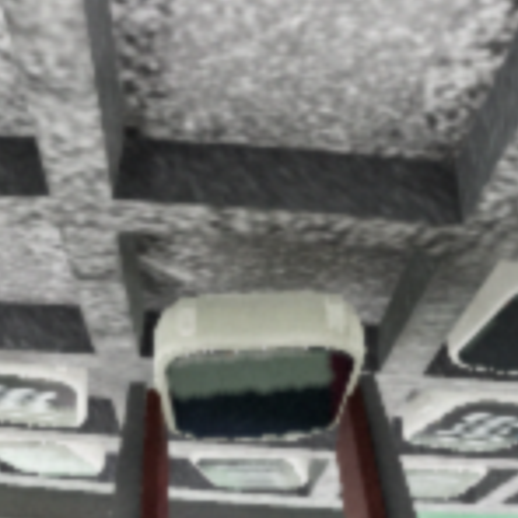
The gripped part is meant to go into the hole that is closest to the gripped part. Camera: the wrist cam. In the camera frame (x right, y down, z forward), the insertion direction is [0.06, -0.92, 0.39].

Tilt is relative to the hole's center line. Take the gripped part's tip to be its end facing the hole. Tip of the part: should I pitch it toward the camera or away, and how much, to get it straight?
Toward, 3°
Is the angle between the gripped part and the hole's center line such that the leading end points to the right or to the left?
Left
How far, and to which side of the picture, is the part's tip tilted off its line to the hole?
5° to the left
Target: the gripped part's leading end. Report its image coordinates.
[254, 342]
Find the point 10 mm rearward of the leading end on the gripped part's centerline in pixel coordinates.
[257, 388]
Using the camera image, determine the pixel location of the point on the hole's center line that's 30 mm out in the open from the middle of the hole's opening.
[263, 454]
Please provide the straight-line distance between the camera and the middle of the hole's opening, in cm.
16.6 cm
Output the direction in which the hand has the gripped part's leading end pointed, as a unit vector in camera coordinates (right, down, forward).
[-0.03, -0.90, 0.44]
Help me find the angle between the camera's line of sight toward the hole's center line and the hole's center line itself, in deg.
64
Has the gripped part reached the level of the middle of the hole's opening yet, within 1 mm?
No
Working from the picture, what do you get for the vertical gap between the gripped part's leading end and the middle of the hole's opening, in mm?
7
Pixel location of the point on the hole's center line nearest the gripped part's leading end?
[268, 344]
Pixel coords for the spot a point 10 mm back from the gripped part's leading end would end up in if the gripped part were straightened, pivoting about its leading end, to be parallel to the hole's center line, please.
[252, 389]
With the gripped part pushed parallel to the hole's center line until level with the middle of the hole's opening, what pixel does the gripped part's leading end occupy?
[256, 311]
